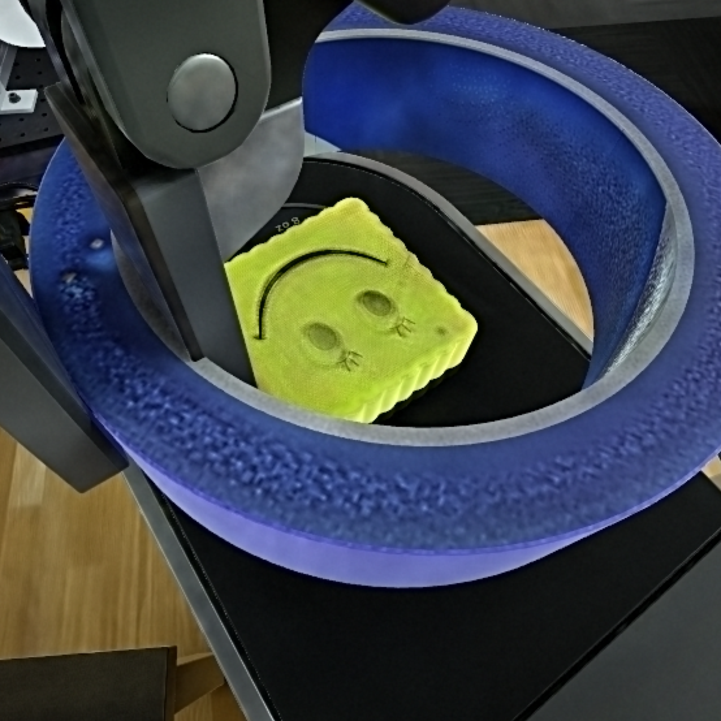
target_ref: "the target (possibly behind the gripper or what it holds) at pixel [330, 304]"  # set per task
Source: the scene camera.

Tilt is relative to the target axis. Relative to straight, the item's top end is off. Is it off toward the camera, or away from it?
away
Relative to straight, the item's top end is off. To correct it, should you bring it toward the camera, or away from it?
toward
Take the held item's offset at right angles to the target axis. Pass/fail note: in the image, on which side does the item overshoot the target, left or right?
Right
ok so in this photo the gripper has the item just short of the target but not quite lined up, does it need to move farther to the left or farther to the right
farther to the left
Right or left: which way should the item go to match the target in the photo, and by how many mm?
Left, 10 mm
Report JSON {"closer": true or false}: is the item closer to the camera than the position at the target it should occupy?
{"closer": true}
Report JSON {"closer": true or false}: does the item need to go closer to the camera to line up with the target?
{"closer": false}
